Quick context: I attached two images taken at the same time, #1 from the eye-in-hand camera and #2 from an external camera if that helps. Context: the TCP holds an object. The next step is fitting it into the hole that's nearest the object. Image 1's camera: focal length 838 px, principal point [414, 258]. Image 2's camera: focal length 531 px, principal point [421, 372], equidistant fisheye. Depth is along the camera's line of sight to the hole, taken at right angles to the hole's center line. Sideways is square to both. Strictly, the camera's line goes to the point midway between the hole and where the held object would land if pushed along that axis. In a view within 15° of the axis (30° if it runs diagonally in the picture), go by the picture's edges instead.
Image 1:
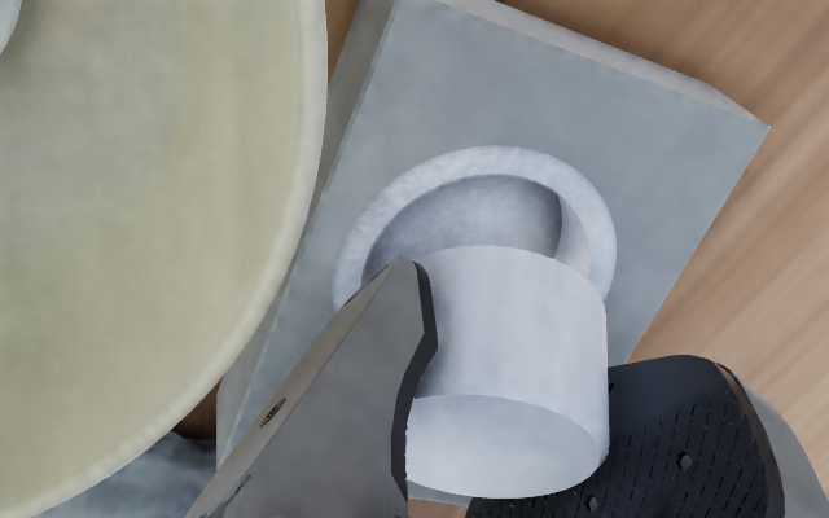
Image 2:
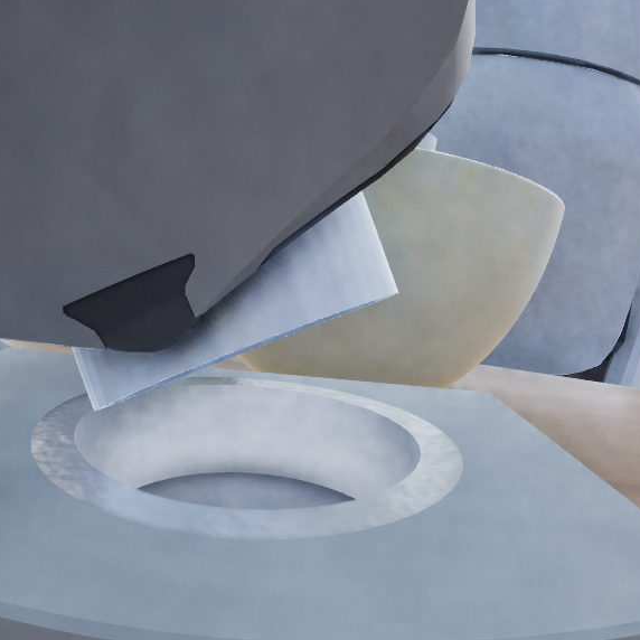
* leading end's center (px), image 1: [491, 315]
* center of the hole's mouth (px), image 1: [477, 280]
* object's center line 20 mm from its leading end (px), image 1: [482, 426]
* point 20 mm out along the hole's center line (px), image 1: [511, 351]
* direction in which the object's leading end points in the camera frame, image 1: [0.12, -0.79, 0.61]
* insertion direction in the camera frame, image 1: [-0.19, -0.51, 0.84]
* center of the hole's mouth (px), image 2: [248, 428]
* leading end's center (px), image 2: [245, 350]
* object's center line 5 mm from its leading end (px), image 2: [230, 308]
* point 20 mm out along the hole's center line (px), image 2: [262, 255]
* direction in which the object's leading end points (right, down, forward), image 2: [0.33, 0.93, 0.14]
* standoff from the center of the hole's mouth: 9.3 mm
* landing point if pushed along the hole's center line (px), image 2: [241, 428]
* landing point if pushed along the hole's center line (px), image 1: [476, 284]
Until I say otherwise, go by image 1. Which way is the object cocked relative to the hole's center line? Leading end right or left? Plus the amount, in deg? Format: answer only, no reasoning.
right, 24°
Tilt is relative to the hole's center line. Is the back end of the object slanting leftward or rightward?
It slants leftward.
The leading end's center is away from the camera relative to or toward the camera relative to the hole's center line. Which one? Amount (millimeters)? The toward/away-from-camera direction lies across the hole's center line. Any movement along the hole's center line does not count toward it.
away, 0.7 mm
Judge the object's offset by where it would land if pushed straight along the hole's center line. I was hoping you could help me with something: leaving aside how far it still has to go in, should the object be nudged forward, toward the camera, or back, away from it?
forward
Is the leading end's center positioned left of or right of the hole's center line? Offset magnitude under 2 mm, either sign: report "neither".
neither
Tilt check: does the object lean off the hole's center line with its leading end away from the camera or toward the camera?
toward
